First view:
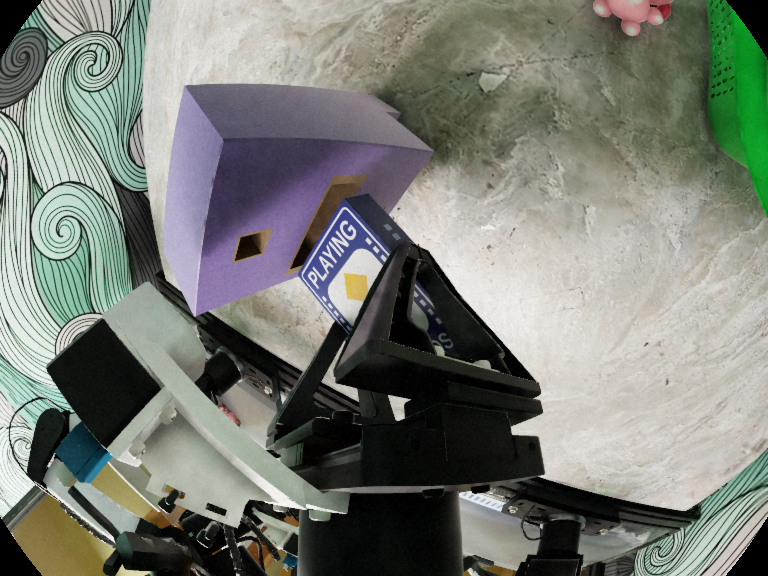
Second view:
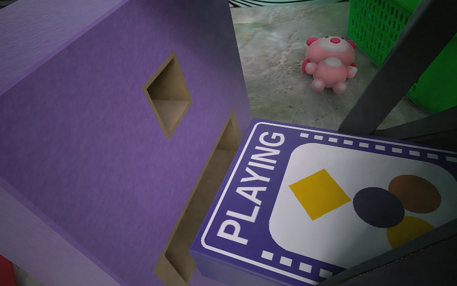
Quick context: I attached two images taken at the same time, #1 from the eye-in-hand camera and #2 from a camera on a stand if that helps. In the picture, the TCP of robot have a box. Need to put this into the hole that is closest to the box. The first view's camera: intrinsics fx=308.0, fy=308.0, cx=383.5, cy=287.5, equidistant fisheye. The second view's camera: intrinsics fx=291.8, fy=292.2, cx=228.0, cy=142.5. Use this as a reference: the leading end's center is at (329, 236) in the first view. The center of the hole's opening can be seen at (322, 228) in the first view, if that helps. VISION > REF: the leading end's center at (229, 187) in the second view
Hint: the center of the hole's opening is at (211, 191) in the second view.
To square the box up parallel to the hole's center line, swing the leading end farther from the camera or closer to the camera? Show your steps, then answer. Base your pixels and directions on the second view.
If it were straight, the box would be seen about 69° from end-on
It's seen about 71° from end-on
Its back end leans 71 - 69 = 2° farther from the camera, so its leading end points closer to the camera
=> farther
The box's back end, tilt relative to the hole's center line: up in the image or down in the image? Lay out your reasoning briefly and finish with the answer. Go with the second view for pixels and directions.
Leading end at (229, 187)
50 mm back along its center line: (374, 224)
If it were straight, that would be at (376, 210)
The difference has a component of 14.0 px down in the image
At about 3.22 px/mm, that's 14.0 / 3.22 = 4.3 mm
Its back end leans asin(4.3 / 50) = 5° that way, so its leading end points up in the image
=> down
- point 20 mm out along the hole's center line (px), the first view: (344, 253)
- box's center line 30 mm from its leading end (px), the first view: (365, 277)
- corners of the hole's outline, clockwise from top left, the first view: (331, 184), (361, 182), (316, 260), (289, 269)
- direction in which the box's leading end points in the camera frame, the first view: [-0.65, -0.75, 0.11]
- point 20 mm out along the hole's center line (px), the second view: (260, 199)
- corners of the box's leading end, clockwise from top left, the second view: (252, 116), (256, 148), (200, 275), (186, 250)
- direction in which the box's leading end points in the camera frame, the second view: [-0.92, -0.17, 0.36]
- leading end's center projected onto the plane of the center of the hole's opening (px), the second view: (211, 185)
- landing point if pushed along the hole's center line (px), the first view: (321, 226)
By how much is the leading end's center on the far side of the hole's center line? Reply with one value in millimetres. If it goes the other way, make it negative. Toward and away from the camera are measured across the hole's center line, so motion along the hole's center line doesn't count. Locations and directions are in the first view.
-2.5
